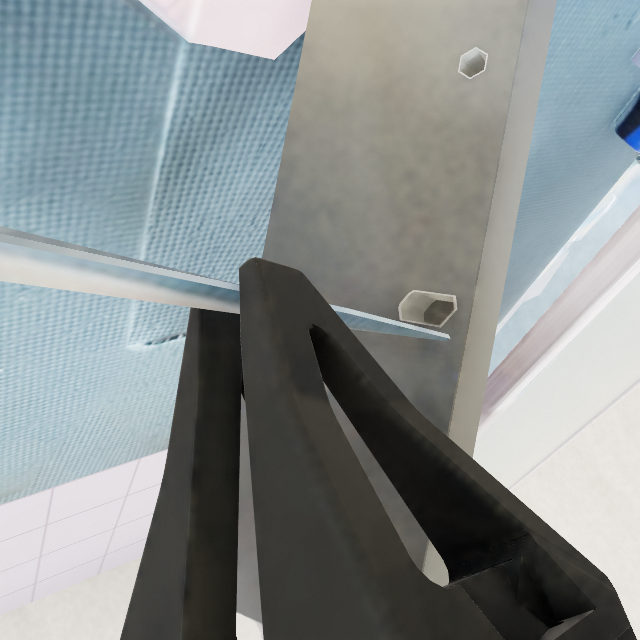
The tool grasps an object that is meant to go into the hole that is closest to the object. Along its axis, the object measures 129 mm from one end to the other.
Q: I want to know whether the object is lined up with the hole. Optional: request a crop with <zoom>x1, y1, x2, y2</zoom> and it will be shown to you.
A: <zoom>310, 230, 510, 430</zoom>
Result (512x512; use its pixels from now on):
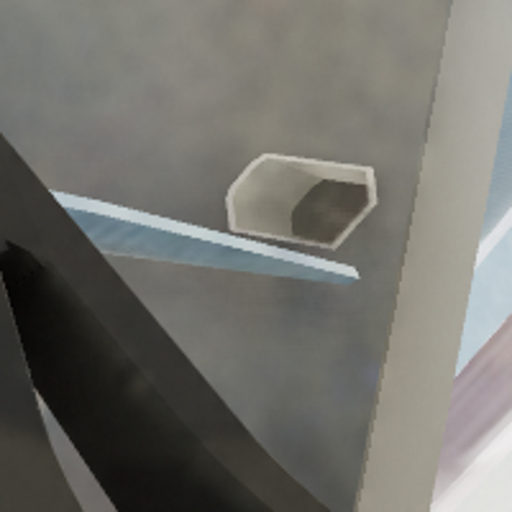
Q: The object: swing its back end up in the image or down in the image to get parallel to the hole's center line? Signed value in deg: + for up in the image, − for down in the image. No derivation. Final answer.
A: 2
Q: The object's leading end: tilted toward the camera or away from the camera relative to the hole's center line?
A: toward
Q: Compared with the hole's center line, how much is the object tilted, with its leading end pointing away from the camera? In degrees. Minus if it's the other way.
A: -4
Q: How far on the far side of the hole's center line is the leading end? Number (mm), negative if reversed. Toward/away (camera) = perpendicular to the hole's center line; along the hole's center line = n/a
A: -7
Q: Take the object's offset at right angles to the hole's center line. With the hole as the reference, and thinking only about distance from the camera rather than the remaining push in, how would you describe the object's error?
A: Closer to the camera than the target
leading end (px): (320, 271)
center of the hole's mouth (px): (299, 200)
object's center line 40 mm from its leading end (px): (108, 230)
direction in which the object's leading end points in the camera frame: [0.58, 0.11, 0.80]
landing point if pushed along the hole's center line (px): (340, 276)
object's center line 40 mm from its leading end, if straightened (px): (138, 222)
